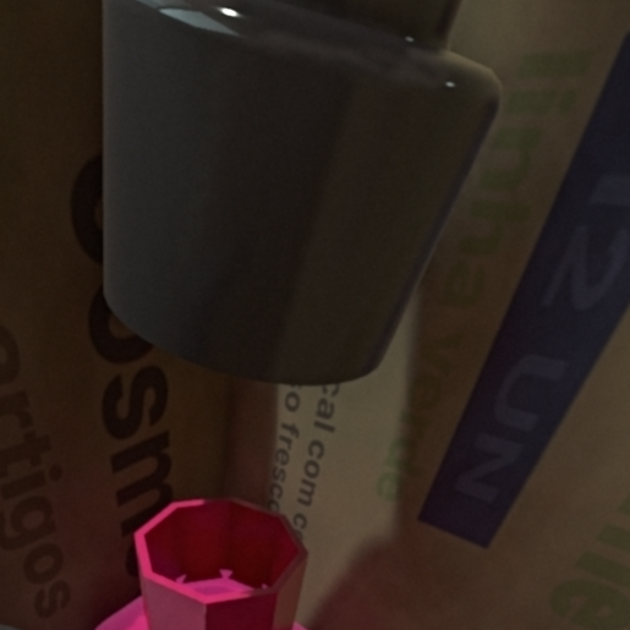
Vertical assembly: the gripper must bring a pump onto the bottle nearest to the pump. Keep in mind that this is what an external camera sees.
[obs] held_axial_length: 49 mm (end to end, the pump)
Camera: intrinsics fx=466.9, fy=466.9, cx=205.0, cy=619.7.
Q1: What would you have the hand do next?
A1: Swing the pump's top 10° to the left and 7° further from the camera, pivoting on its bottom. Shift the pump 2 mm to the left and 3 mm nearer to the camera. Then slide it straight on.
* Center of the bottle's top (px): (220, 542)
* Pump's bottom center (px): (249, 309)
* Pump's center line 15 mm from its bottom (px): (286, 139)
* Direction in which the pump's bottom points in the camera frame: [-0.17, 0.58, 0.80]
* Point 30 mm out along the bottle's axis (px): (228, 345)
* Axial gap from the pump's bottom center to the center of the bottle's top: 33 mm
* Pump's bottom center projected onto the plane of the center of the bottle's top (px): (234, 531)
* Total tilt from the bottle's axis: 12°
